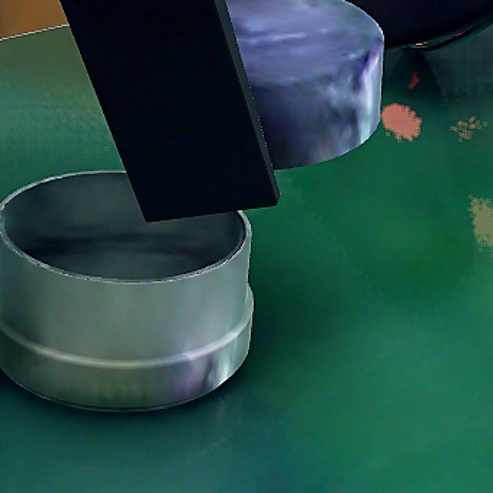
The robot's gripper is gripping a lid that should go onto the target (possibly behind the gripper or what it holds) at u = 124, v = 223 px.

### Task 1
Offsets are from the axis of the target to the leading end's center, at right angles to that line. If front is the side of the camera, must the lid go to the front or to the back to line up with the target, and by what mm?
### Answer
To the front, 20.5 mm.
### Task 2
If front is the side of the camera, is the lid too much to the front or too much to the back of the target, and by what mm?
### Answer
Too much to the back, 20.5 mm.
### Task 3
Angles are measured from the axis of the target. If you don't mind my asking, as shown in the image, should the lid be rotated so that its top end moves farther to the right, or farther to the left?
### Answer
Its top end should move 5° farther to the right.
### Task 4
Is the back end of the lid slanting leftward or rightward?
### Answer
It slants leftward.
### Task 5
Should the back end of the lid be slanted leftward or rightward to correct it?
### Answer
It should be slanted rightward.
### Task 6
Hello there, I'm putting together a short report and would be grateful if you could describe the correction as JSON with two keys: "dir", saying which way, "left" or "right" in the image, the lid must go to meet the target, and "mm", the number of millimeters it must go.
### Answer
{"dir": "left", "mm": 27.1}
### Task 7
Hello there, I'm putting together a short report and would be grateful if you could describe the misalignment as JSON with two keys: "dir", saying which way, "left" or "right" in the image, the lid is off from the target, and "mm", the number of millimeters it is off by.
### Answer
{"dir": "right", "mm": 27.1}
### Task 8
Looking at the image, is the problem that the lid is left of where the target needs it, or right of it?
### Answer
It's right of it.
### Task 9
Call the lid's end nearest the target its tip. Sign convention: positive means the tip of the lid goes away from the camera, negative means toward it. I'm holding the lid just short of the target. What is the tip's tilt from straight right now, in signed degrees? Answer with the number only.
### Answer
4
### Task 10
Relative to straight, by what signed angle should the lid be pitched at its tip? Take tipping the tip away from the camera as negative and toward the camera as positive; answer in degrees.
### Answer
+4°
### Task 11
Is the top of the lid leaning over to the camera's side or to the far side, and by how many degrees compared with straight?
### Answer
To the camera's side, 4 degrees.
